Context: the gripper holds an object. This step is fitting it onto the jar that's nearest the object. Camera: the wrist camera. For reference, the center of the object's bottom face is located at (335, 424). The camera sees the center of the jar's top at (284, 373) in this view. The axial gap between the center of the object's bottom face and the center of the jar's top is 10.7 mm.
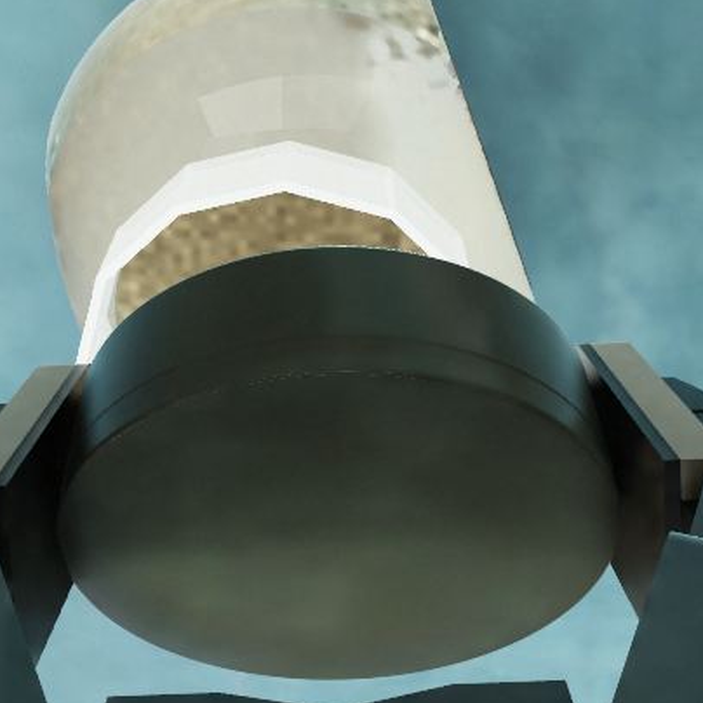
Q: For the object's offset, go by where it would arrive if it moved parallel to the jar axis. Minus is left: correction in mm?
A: -7.1 mm
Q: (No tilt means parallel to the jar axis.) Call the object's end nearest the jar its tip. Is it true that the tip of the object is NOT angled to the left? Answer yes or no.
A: no
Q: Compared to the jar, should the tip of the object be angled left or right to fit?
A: Right.
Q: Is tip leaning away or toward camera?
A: toward
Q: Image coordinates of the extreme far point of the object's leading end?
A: (323, 559)
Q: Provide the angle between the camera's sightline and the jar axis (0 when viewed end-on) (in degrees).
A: 35°
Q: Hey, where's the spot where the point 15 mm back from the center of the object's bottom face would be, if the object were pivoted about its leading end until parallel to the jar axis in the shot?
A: (335, 509)
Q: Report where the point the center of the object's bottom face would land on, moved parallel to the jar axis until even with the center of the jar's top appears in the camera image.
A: (335, 374)
